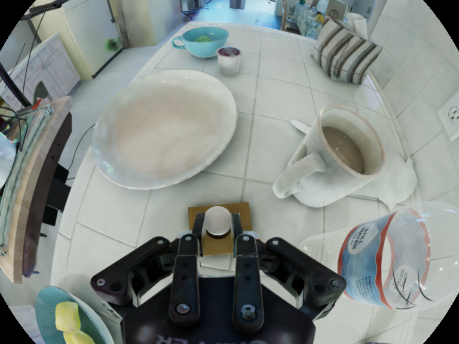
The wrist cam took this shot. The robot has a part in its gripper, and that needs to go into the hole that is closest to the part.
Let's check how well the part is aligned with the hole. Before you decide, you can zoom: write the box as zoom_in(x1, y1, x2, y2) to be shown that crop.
zoom_in(180, 170, 280, 270)
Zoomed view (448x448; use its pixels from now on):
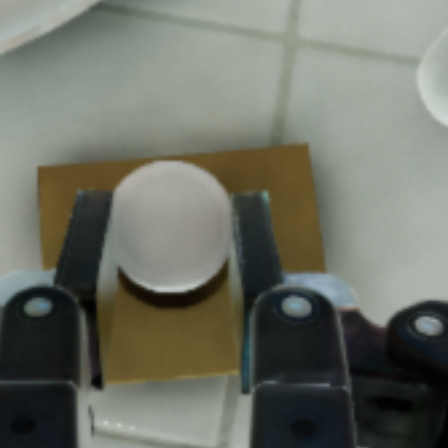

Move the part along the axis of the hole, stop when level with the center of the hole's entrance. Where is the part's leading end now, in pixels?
[173, 247]

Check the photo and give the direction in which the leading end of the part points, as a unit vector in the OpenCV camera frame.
[-0.06, 0.37, 0.93]

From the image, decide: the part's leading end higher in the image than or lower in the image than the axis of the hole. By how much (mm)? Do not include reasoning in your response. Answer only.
1 mm lower

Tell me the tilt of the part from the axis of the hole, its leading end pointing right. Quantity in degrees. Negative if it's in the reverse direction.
-1

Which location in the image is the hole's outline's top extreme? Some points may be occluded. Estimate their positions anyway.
[172, 183]

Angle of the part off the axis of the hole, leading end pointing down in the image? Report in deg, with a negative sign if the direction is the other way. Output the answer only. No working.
-3

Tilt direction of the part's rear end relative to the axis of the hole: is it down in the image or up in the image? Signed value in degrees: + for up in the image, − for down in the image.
-3

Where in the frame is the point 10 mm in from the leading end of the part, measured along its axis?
[170, 225]

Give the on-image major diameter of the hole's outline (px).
129

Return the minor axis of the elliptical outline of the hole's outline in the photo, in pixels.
125

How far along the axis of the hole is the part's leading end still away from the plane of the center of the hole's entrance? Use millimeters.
Hard to tell when looking along the axis: roughly 16 to 37 mm. A side view would settle it.

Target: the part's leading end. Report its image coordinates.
[170, 230]

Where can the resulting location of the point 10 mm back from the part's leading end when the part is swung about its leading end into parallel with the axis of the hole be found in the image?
[169, 222]

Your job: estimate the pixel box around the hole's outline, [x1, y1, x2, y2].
[107, 183, 235, 308]

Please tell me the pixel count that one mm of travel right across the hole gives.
4.2

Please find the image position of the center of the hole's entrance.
[171, 245]

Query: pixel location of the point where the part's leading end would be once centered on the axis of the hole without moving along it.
[168, 228]

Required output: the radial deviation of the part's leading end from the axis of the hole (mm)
1
